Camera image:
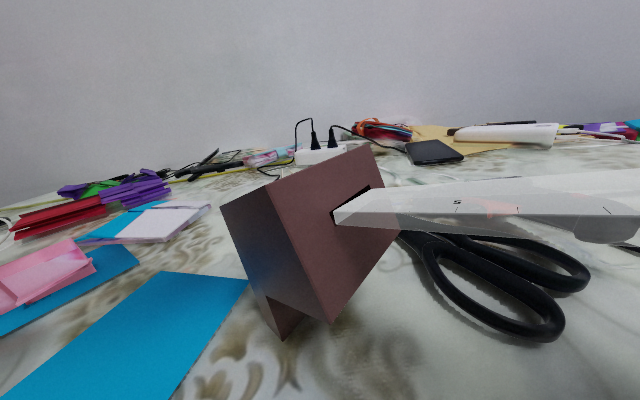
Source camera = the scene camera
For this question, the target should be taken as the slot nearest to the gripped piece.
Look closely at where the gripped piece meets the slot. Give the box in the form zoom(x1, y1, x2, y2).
zoom(230, 0, 600, 370)
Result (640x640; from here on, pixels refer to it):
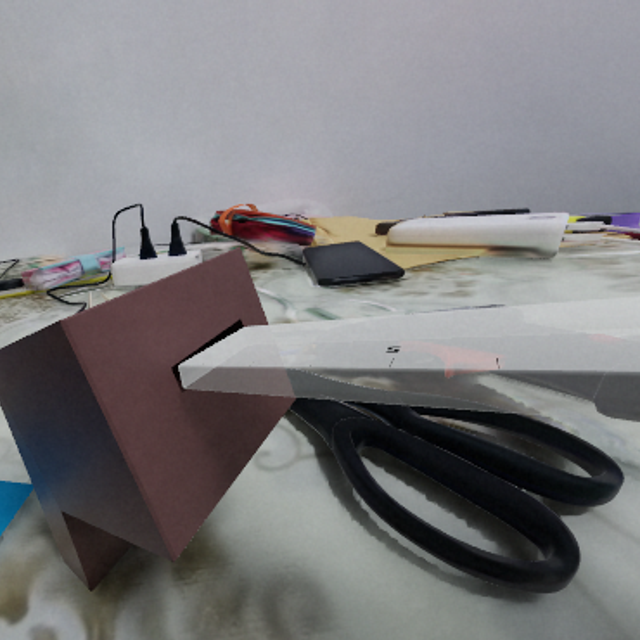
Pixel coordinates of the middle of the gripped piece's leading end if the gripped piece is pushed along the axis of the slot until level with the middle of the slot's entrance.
(210, 354)
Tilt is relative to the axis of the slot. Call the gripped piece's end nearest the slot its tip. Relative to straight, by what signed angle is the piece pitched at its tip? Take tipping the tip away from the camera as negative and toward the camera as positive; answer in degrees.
+4°
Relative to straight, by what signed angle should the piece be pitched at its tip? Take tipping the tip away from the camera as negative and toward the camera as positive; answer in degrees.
-4°
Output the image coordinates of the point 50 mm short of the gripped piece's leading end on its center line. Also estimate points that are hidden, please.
(533, 348)
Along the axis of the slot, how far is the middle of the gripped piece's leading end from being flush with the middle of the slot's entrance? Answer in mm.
1.7 mm
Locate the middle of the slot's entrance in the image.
(214, 351)
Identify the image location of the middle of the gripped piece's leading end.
(216, 354)
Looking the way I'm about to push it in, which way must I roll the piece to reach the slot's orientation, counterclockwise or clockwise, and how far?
Counterclockwise, 5°.
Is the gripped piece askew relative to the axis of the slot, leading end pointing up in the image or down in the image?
up
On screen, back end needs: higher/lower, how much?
Higher, 8°
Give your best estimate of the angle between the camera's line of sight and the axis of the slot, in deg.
52 degrees
